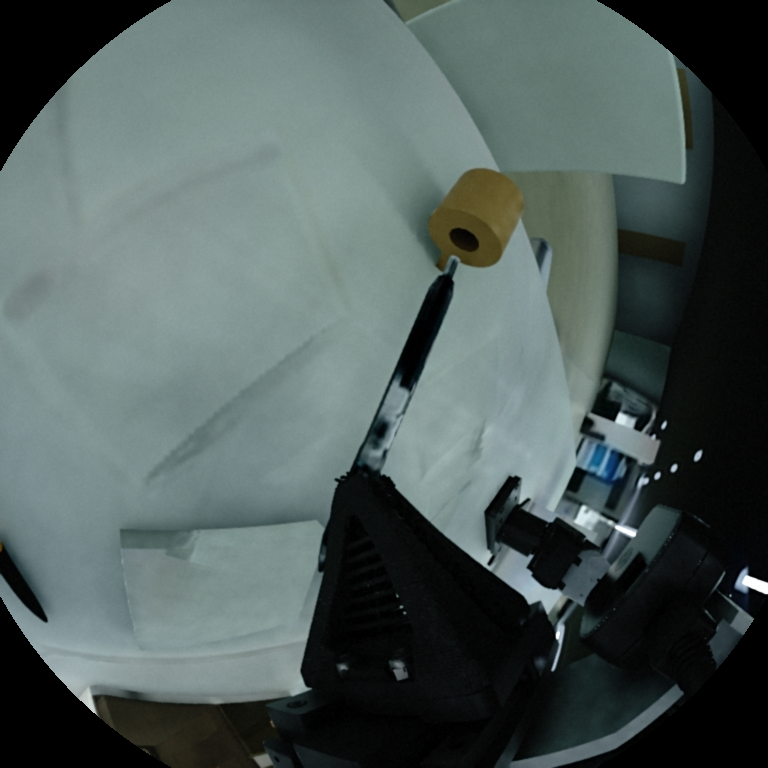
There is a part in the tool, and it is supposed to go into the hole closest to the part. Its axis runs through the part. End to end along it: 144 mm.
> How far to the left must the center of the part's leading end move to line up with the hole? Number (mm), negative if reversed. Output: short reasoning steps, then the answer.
Leading end at [454, 258], hole at [464, 240]
Gap along the axis ≈ 10.4 mm
Pushed straight in, it lands at [464, 242]
Its miss has a component of 1.4 px to the right
Scale that way ≈ 2.29 px/mm
Offset = 1.4 / 2.29 = 0.6 mm
Answer: 0.6
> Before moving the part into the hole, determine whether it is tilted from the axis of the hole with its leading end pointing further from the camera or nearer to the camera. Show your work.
If it were straight, the part would be seen about 55° from end-on
It's seen about 59° from end-on
Its rear end leans 59 - 55 = 4° further from the camera, so its leading end points nearer to the camera
Answer: Nearer
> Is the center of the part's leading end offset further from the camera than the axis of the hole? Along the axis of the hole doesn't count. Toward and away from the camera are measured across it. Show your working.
Leading end at [454, 258], hole at [464, 240]
Gap along the axis ≈ 10.4 mm
Pushed straight in, it lands at [464, 242]
Its miss has a component of 2.3 px further from the camera
Scale that way ≈ 1.36 px/mm
Offset = 2.3 / 1.36 = 1.7 mm
Answer: Yes
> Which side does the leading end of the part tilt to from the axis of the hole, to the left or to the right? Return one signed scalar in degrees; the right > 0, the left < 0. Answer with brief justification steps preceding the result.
Leading end at [454, 258]
50 mm back along its center line: [410, 364]
If it were straight, that would be at [396, 355]
The difference has a component of 17.4 px to the right
At about 2.66 px/mm, that's 17.4 / 2.66 = 6.5 mm
Its rear end leans asin(6.5 / 50) = 7° that way, so its leading end points to the left
Answer: -7
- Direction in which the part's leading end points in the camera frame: [0.39, -0.92, 0.07]
